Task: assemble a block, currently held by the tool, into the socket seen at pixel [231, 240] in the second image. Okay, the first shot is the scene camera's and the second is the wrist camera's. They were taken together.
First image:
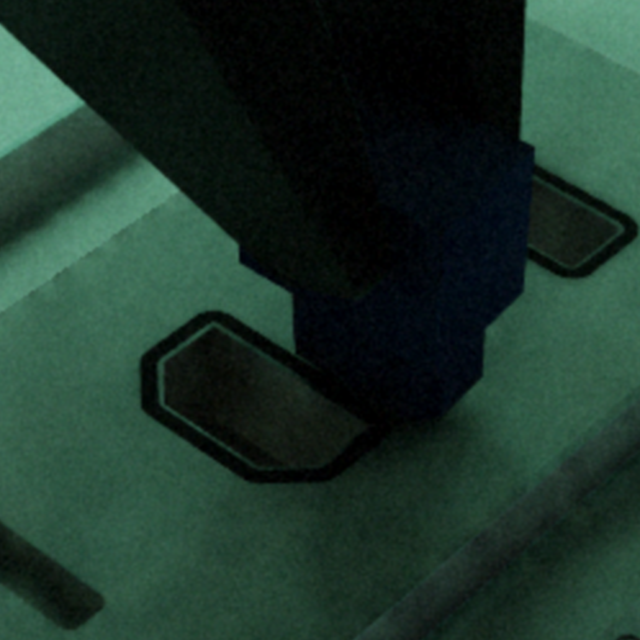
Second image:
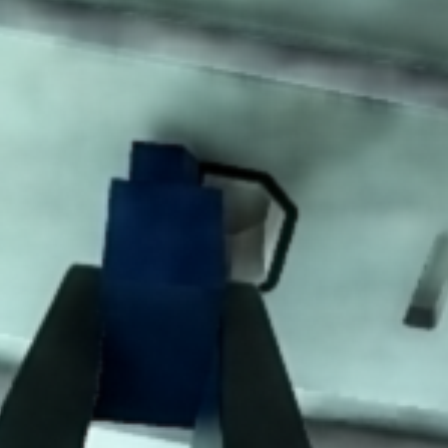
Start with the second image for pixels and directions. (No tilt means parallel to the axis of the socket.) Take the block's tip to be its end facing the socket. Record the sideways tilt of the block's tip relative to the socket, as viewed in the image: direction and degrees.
Left, 4.9°

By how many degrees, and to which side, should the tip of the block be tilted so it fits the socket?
4.9° to the right

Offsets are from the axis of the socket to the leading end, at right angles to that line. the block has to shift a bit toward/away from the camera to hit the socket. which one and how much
away, 7 mm

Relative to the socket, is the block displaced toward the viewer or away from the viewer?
Toward the viewer

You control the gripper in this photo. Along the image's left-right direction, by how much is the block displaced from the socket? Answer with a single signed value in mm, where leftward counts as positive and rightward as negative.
+9 mm
